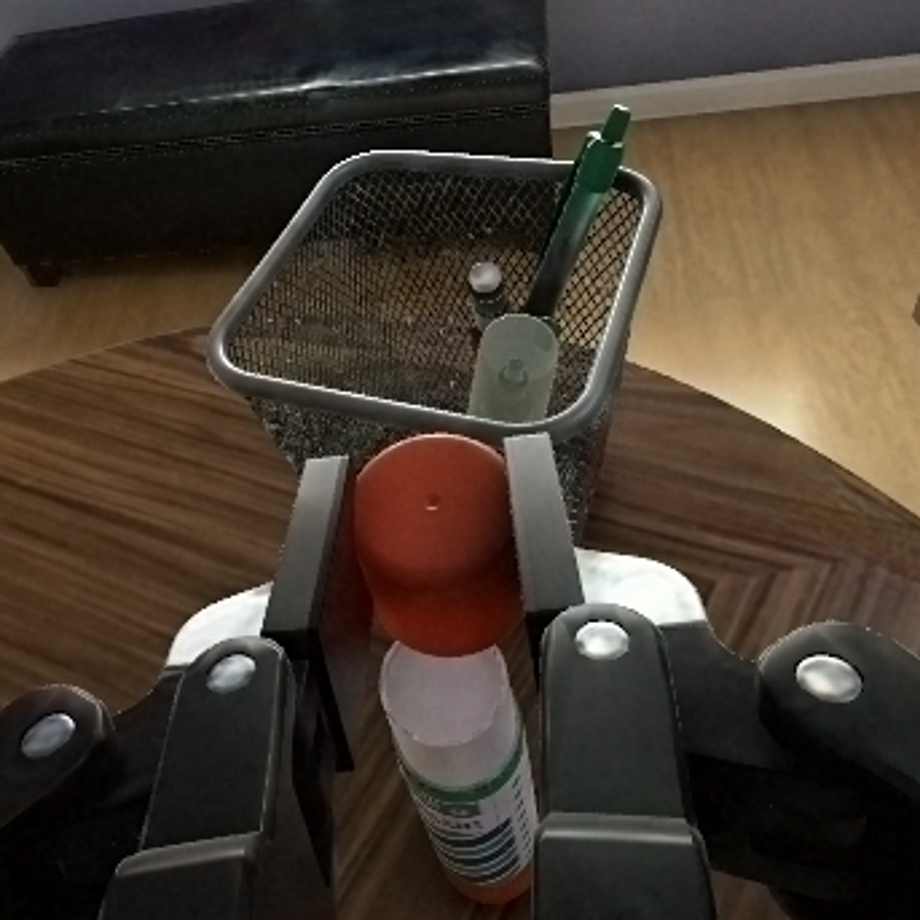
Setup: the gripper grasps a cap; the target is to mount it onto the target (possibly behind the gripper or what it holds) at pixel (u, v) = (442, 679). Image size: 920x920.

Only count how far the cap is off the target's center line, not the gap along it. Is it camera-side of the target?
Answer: No.
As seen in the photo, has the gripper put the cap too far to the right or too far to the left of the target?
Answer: It has put it too far to the right.
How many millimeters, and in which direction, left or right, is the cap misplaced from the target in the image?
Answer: 5.5 mm, right
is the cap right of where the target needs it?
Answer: yes
